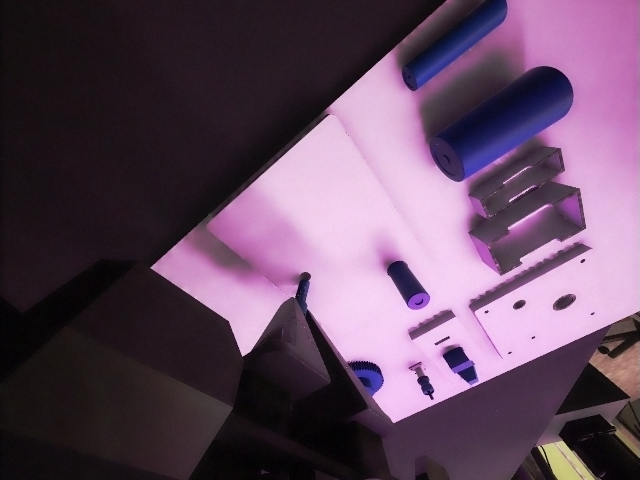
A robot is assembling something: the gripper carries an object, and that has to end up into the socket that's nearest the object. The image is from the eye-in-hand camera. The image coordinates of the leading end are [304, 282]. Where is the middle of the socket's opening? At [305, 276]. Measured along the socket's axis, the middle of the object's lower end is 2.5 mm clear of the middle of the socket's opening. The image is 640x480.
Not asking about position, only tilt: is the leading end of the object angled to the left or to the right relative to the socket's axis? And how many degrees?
14° right

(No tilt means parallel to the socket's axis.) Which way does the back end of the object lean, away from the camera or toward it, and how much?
Away from the camera, 10 degrees.

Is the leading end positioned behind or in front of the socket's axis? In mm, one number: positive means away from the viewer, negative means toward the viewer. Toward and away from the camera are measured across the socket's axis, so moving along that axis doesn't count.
3.4

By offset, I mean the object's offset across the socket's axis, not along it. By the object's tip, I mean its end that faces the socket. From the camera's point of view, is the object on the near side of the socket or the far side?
The far side.

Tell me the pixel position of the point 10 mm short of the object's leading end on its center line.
[301, 293]

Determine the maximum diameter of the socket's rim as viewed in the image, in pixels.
11

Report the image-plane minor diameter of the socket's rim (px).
9

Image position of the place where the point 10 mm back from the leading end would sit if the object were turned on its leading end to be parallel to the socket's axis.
[305, 291]

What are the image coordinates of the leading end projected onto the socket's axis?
[305, 278]

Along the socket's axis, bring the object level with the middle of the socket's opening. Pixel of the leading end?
[304, 280]
